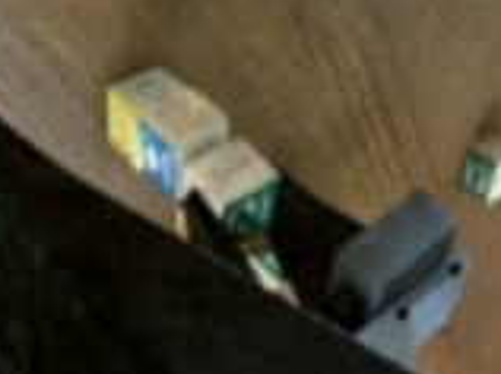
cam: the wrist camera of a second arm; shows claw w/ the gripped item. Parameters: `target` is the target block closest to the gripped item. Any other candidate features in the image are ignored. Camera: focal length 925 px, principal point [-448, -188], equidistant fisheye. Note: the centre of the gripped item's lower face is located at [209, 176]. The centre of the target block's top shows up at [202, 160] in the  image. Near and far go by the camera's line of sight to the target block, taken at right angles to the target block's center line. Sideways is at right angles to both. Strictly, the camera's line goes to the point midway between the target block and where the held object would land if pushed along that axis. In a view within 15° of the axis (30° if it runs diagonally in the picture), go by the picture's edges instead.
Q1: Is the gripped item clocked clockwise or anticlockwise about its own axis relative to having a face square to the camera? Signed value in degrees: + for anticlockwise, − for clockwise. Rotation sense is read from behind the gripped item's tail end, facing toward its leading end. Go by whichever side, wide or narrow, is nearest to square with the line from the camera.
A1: -34

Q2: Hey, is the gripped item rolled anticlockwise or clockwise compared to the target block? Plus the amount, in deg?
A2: 6° clockwise

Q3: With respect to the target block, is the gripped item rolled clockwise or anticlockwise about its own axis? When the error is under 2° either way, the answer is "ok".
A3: Clockwise

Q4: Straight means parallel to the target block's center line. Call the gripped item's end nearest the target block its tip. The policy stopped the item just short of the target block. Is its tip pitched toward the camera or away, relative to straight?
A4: Its tip is pitched toward the camera.

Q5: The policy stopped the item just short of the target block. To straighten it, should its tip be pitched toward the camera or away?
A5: Its tip should be pitched away from the camera.

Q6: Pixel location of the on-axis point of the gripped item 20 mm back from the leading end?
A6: [234, 203]

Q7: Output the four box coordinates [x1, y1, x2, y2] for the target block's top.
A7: [170, 115, 232, 203]

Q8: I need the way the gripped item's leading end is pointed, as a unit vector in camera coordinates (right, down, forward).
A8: [-0.01, -0.27, 0.96]

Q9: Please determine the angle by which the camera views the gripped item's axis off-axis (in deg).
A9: 56

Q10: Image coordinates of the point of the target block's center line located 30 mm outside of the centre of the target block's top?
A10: [241, 195]

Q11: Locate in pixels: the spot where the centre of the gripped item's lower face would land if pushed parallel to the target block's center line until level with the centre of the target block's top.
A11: [203, 170]
